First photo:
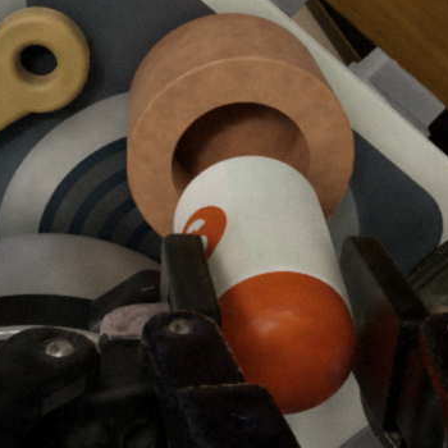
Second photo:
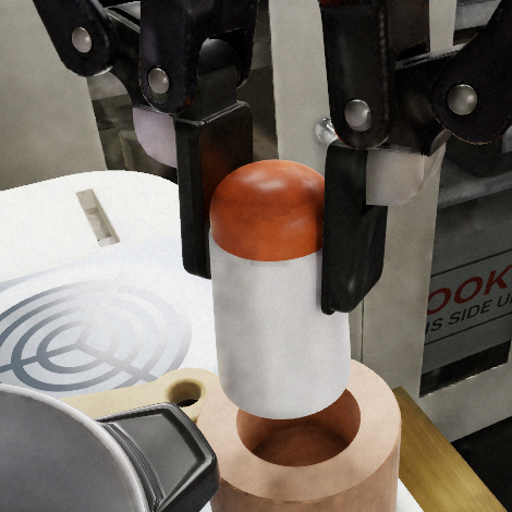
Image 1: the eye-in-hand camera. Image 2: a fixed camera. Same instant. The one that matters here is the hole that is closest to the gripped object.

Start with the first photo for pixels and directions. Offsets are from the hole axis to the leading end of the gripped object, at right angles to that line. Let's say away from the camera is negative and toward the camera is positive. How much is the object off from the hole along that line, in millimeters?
-3.6 mm
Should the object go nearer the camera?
Yes
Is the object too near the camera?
No
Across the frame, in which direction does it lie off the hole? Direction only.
left
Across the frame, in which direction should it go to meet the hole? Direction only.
right
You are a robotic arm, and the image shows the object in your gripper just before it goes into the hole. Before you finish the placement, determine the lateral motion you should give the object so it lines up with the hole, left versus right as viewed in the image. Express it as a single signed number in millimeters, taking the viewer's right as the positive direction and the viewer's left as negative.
+1.8 mm
